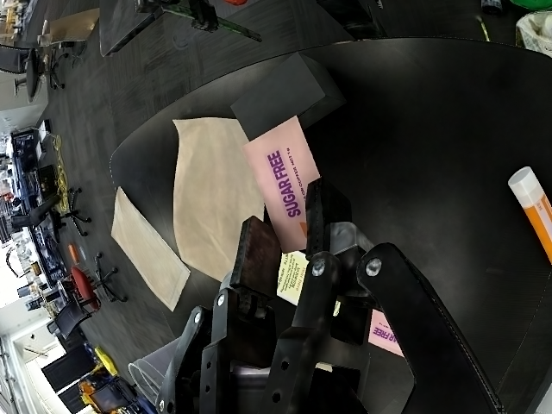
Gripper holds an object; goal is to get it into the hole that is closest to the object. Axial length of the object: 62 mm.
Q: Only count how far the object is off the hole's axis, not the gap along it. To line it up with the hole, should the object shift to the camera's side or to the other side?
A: the other side

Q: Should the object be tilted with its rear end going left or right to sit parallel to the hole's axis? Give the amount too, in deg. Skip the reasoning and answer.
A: 7.4 degrees right

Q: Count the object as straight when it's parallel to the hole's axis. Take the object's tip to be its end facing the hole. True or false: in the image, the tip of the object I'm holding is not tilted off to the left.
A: True

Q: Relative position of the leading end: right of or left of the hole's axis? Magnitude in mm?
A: 12.3 mm left

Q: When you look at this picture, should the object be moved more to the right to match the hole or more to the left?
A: right

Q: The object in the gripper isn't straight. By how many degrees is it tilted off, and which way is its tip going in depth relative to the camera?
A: 2.0°, tip away from the camera

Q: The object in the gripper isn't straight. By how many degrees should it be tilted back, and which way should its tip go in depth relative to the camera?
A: 2.0°, tip toward the camera
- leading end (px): [267, 131]
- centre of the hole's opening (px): [289, 123]
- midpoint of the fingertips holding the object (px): [292, 210]
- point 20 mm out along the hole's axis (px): [306, 152]
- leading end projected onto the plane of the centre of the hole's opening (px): [263, 123]
